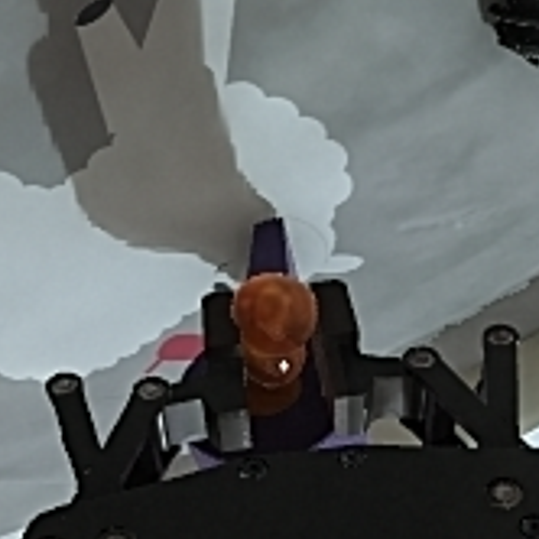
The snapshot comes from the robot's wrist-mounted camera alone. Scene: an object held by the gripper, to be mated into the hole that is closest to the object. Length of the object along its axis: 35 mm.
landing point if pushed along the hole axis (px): [271, 382]
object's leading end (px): [271, 382]
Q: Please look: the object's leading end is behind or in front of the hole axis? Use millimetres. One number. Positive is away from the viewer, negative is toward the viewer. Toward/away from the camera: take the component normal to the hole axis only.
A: 1.1
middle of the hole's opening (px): [264, 388]
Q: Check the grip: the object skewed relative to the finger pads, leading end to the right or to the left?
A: left
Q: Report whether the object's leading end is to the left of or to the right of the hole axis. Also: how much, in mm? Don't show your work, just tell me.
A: 2.1 mm right
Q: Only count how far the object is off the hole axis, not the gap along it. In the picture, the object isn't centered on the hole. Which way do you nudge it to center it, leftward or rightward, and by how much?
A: Leftward, 2.1 mm
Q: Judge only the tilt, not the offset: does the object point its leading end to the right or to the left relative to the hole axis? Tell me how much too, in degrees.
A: 10 deg left
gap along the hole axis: 0.1 mm
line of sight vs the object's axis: 33 deg
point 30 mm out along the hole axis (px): [235, 303]
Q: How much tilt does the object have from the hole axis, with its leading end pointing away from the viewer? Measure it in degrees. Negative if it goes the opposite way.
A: 8
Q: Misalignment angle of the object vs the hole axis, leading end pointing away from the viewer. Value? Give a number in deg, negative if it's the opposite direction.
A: 8
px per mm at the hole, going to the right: 4.3
